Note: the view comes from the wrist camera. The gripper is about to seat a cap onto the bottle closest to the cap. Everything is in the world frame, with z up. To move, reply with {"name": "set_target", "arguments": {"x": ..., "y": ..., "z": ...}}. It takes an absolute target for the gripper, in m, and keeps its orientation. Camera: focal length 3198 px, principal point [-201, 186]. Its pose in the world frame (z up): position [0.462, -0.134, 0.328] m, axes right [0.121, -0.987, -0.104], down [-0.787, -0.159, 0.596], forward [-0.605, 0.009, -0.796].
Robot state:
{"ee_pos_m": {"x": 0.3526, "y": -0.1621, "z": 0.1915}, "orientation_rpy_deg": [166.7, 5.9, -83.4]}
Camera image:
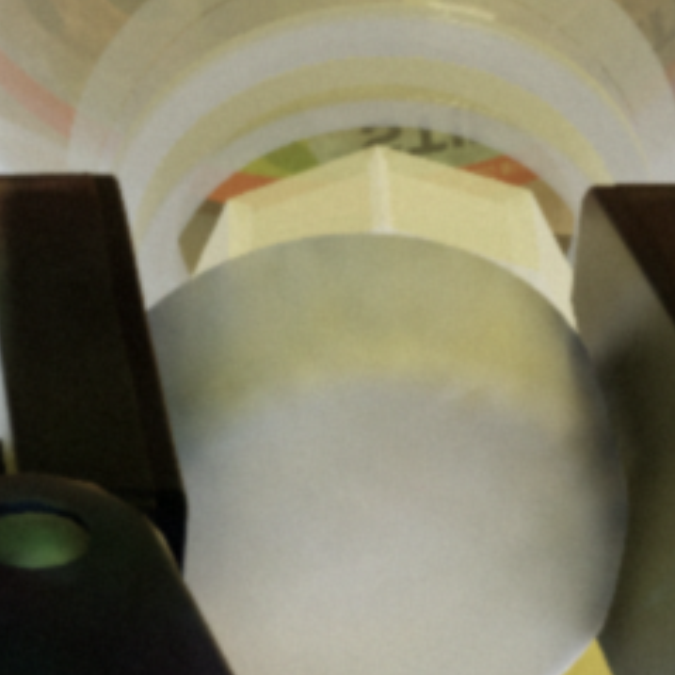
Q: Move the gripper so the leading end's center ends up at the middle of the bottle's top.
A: {"name": "set_target", "arguments": {"x": 0.3536, "y": -0.1646, "z": 0.1878}}
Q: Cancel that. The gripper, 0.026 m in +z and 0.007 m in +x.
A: {"name": "set_target", "arguments": {"x": 0.3596, "y": -0.1621, "z": 0.2175}}
